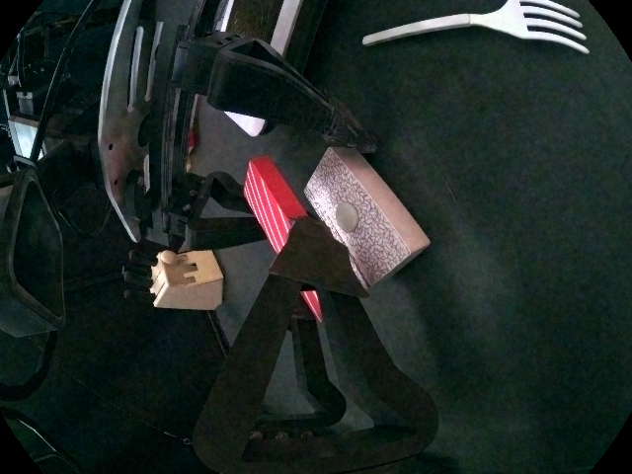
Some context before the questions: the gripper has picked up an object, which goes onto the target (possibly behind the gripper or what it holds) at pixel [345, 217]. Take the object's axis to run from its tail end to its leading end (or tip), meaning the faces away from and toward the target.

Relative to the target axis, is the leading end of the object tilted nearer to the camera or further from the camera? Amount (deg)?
4° nearer
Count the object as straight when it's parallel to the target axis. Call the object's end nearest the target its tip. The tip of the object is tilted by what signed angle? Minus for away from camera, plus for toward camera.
+4°
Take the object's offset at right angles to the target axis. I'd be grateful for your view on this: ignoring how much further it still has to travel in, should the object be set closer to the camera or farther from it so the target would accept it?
closer
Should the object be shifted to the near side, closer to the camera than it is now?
Yes
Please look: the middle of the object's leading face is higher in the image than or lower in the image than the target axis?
Lower
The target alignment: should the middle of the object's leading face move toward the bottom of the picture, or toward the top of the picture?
Up
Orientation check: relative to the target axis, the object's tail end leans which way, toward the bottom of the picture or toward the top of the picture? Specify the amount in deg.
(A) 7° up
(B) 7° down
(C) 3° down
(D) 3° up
B
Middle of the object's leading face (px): (300, 231)
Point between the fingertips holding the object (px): (297, 239)
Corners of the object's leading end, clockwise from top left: (267, 154), (362, 294), (335, 312), (259, 188)
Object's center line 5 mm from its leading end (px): (291, 234)
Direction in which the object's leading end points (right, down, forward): [0.78, -0.32, 0.53]
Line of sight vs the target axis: 45°
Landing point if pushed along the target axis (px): (342, 221)
